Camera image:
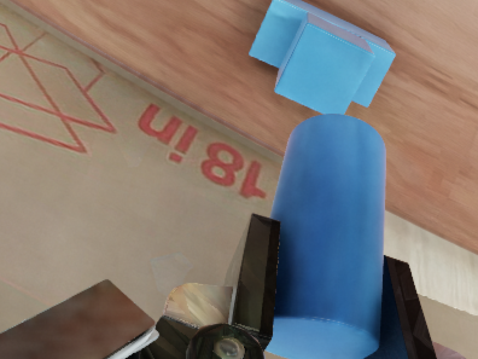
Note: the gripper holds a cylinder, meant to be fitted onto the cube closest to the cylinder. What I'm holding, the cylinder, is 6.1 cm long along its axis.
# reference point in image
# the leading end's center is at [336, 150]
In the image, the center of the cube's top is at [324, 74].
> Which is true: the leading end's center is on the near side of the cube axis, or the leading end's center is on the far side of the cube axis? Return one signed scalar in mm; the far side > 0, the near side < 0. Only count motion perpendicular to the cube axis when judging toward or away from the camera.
12
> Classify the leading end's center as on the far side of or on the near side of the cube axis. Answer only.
far side
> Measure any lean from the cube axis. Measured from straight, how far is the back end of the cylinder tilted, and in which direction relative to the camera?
18°, away from the camera
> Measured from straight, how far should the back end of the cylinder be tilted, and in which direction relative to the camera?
18°, toward the camera
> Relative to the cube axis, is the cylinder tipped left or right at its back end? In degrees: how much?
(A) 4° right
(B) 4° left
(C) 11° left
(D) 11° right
C
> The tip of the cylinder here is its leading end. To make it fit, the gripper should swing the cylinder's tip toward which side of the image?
Left
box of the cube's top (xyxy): [272, 21, 377, 123]
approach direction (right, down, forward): [-0.03, -0.36, 0.93]
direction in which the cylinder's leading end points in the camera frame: [0.12, -0.64, 0.76]
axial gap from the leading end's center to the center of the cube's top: 41 mm
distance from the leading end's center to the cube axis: 12 mm
